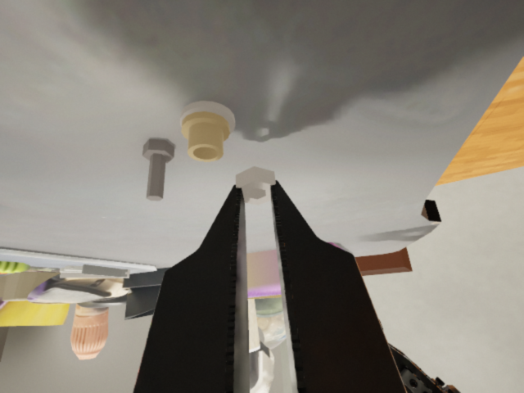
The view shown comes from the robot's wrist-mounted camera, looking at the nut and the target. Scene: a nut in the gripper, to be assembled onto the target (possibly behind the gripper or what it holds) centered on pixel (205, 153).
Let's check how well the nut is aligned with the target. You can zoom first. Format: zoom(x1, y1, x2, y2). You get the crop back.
zoom(170, 70, 360, 260)
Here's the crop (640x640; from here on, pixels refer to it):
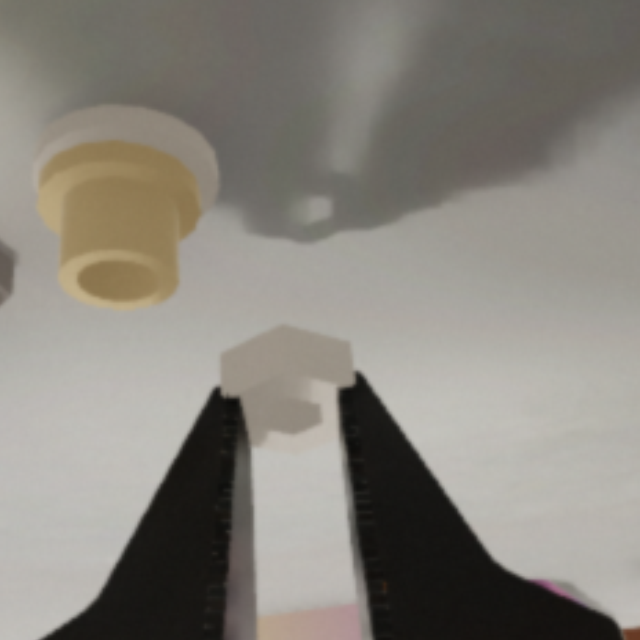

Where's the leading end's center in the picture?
[288, 370]

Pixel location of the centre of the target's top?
[119, 281]

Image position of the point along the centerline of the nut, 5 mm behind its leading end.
[291, 416]

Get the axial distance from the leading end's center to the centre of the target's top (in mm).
6 mm

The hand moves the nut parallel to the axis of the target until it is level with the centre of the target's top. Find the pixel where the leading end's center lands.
[284, 309]

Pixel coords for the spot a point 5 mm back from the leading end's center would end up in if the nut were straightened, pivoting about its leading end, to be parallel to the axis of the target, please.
[291, 422]

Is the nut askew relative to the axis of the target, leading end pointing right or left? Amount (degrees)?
right, 1°

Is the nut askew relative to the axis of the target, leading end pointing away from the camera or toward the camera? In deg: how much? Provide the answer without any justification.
away, 12°

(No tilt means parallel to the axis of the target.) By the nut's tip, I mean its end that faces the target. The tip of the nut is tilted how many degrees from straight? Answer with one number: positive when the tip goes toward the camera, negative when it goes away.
-12°

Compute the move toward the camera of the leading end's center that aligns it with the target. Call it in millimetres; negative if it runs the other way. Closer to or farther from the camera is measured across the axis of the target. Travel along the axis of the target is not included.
5

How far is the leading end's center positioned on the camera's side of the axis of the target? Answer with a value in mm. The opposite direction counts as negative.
-5
